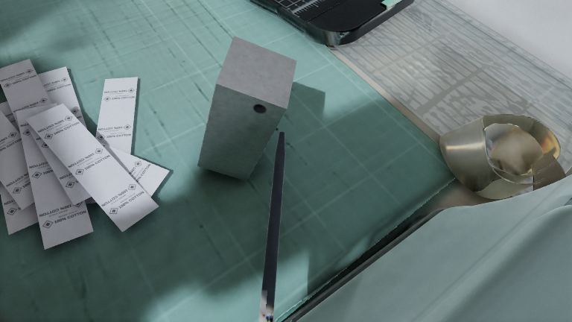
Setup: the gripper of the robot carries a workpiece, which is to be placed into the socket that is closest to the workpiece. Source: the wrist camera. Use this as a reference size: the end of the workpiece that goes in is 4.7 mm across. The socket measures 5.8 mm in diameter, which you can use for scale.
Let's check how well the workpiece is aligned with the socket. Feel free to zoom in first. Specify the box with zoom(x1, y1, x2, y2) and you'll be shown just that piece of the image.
zoom(230, 90, 340, 200)
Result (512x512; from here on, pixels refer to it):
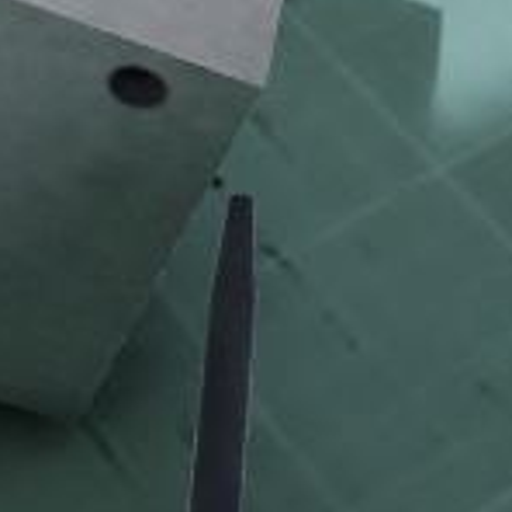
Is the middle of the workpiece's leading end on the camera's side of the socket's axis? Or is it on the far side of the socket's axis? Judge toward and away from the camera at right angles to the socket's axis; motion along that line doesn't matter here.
Far side
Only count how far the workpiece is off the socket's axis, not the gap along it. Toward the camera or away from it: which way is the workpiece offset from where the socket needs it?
Away
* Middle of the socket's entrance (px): (137, 87)
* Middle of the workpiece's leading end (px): (241, 201)
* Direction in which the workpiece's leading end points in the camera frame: [0.06, -0.85, 0.52]
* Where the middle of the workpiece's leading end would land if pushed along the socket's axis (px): (253, 138)
